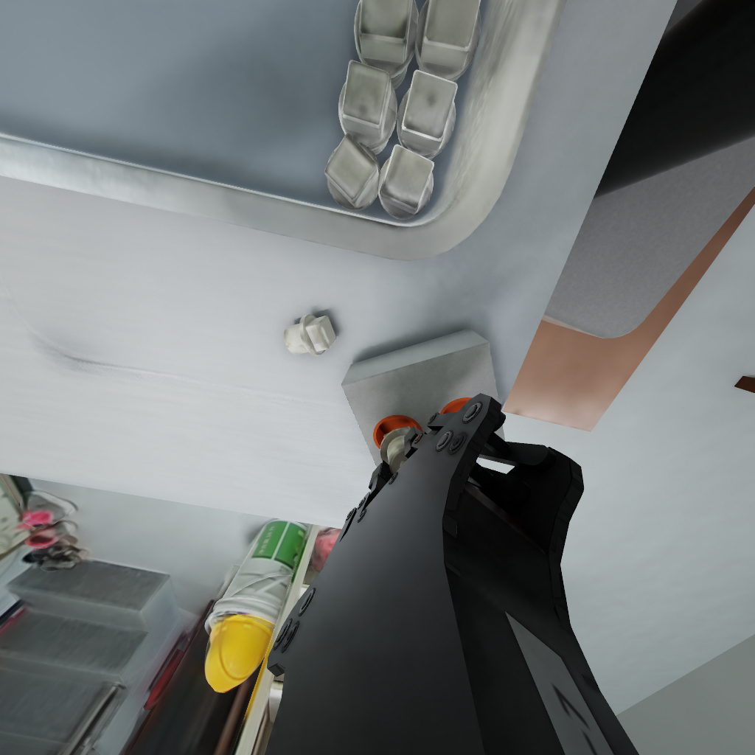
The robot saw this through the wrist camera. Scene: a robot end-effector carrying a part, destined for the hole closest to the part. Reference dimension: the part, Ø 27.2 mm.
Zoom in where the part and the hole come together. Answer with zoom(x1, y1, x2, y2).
zoom(340, 380, 440, 480)
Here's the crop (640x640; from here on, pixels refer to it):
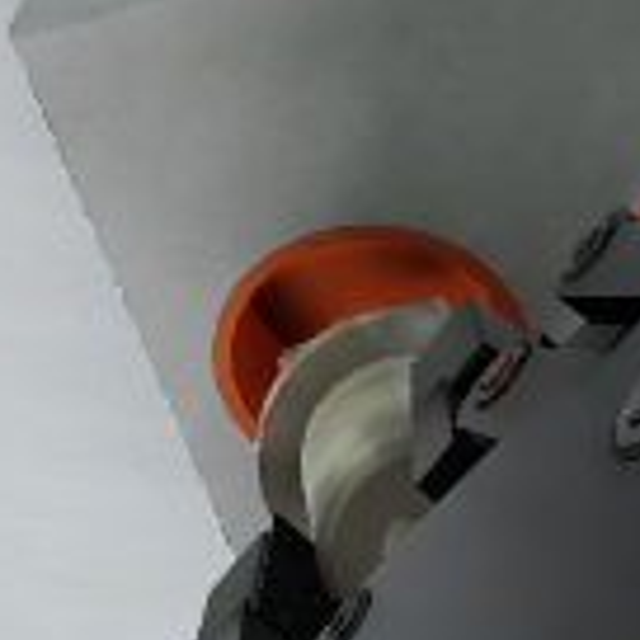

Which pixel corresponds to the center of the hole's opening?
(371, 361)

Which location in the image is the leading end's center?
(387, 396)

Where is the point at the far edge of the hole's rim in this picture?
(374, 474)

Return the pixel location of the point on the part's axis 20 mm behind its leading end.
(421, 495)

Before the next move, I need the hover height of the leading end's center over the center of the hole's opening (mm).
6 mm

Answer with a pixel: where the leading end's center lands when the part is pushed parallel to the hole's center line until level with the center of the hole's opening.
(386, 358)

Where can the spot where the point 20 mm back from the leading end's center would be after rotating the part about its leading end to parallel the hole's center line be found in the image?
(392, 543)

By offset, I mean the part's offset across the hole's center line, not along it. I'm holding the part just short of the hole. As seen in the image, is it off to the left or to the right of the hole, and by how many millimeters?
To the right, 2 mm

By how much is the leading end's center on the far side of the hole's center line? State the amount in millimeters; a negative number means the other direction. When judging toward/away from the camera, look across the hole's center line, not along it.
0

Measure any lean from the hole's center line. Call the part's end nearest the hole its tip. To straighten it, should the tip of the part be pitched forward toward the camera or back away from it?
The tip should be pitched forward toward the camera.

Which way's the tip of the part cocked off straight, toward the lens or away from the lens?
Away

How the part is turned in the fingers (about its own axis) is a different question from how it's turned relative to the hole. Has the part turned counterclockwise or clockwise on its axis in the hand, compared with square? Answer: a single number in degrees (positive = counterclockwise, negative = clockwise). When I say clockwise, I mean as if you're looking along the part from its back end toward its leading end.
-30

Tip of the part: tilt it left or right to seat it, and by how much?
Right by 7°

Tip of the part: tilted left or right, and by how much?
Left by 7°
